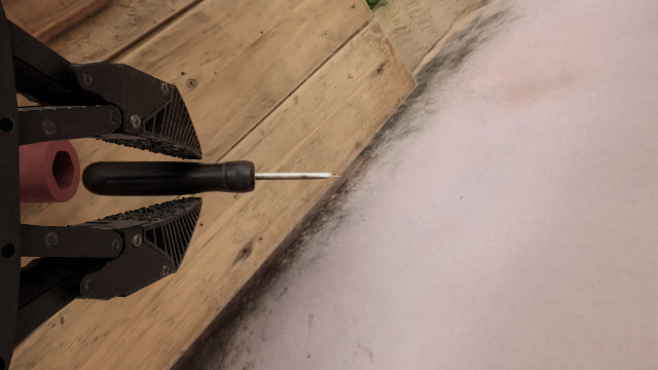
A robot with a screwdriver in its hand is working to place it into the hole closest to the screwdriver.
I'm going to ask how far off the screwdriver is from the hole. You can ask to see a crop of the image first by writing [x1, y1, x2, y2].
[10, 80, 260, 330]
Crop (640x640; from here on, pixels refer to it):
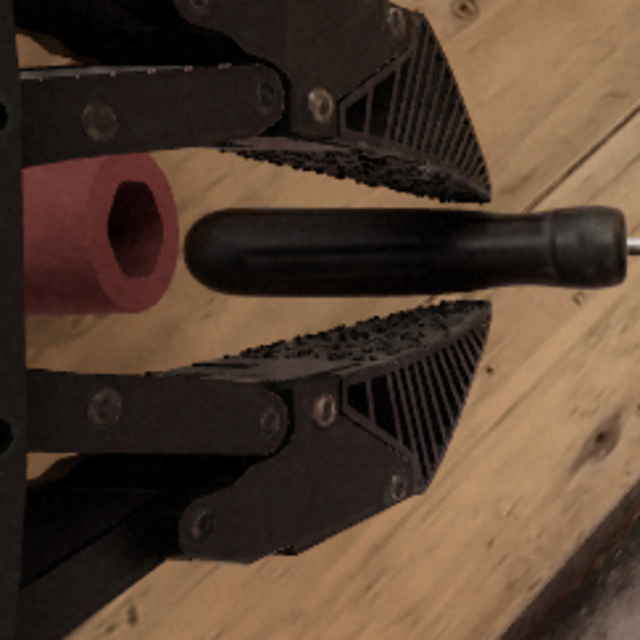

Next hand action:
Move the screwdriver 0.5 cm toward the top of the picture and 0.8 cm away from the viewer. Then guide it straight in.
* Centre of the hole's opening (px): (136, 229)
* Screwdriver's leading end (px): (188, 251)
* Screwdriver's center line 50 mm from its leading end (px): (441, 249)
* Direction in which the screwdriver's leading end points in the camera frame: [-0.98, 0.01, -0.20]
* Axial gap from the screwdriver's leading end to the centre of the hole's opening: 1.4 cm
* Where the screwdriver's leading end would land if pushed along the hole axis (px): (115, 252)
